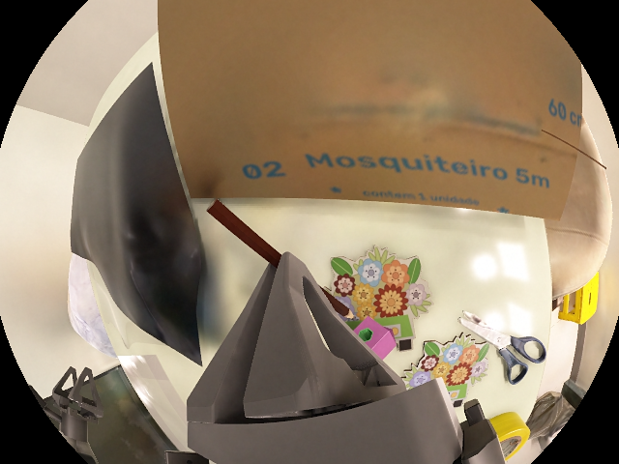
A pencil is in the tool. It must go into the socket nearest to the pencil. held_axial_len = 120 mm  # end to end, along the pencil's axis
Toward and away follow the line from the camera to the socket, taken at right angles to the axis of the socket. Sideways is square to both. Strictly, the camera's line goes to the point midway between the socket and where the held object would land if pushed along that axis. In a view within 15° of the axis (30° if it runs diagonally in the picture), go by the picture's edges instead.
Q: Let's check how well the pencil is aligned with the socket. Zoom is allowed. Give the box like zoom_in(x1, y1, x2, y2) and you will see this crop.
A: zoom_in(320, 260, 420, 360)
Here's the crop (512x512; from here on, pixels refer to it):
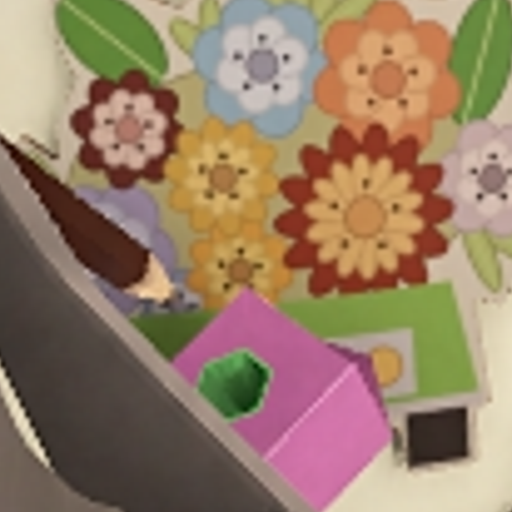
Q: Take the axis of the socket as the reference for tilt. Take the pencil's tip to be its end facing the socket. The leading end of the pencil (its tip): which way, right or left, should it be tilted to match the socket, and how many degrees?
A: Left, 10°
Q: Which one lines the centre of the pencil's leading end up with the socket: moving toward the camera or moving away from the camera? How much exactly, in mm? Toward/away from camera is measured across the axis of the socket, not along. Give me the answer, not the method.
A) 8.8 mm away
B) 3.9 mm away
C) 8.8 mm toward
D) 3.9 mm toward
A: D
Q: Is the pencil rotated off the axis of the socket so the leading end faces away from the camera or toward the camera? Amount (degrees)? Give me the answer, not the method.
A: away, 3 degrees
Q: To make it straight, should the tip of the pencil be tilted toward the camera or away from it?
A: The tip should be tilted 3° toward the camera.
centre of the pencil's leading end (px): (178, 301)
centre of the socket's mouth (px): (231, 387)
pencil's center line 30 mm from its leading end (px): (62, 217)
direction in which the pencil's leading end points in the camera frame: [0.60, 0.61, 0.52]
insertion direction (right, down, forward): [0.48, 0.74, 0.47]
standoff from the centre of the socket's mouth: 20.8 mm
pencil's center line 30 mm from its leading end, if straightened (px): (92, 182)
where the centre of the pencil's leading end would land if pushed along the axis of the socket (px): (225, 365)
